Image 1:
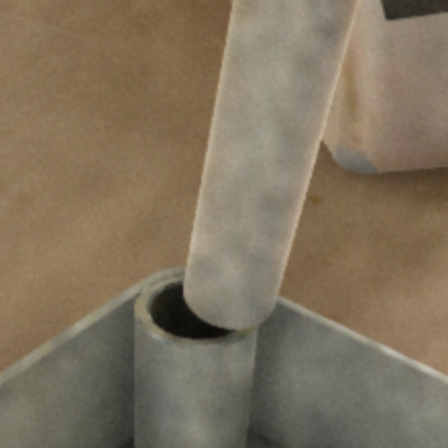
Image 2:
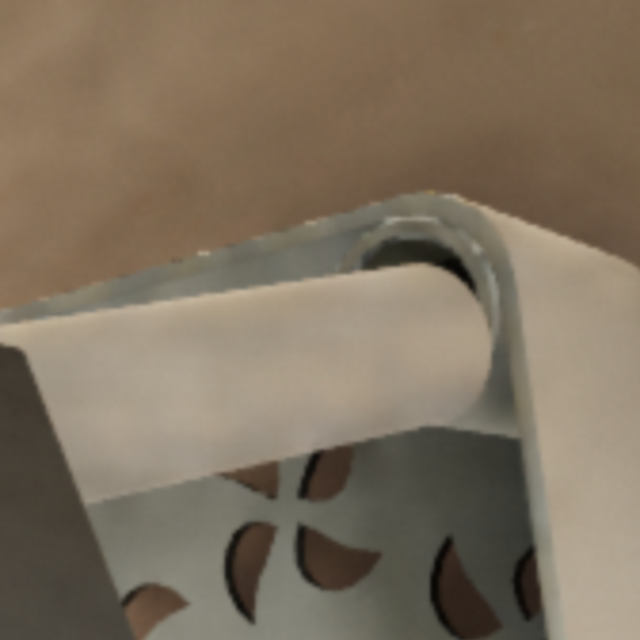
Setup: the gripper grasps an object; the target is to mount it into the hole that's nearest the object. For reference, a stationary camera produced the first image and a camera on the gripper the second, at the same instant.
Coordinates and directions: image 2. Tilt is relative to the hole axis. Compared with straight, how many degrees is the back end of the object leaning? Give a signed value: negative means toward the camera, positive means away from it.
+2°
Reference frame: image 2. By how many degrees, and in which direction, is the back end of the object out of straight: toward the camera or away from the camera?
2°, away from the camera
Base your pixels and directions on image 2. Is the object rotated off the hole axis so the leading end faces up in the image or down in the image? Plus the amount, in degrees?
Up, 13 degrees
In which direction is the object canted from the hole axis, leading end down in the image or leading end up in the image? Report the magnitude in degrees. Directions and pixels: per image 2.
Up, 13 degrees
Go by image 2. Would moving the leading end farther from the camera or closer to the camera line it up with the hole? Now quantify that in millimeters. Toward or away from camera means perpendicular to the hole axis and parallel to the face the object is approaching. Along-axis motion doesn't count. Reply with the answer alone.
Farther, 3.8 mm
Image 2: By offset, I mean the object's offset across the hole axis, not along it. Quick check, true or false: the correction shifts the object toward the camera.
False
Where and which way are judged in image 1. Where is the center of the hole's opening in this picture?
(197, 308)
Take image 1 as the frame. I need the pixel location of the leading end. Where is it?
(229, 295)
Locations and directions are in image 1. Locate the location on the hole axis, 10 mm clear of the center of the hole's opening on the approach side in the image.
(200, 246)
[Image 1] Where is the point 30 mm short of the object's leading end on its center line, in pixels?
(268, 123)
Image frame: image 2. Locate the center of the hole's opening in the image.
(406, 316)
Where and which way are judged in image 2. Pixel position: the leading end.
(427, 343)
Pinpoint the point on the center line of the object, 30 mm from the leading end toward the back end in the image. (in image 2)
(159, 393)
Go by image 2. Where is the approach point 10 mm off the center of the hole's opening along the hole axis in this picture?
(333, 301)
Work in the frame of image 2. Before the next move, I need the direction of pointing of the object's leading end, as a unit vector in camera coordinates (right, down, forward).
[0.72, -0.09, 0.69]
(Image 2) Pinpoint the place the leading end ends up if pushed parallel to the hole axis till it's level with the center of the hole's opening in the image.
(442, 346)
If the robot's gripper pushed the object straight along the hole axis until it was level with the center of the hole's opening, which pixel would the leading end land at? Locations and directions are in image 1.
(228, 308)
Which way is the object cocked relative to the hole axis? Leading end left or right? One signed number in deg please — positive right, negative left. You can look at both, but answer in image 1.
-5
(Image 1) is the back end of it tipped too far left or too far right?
right
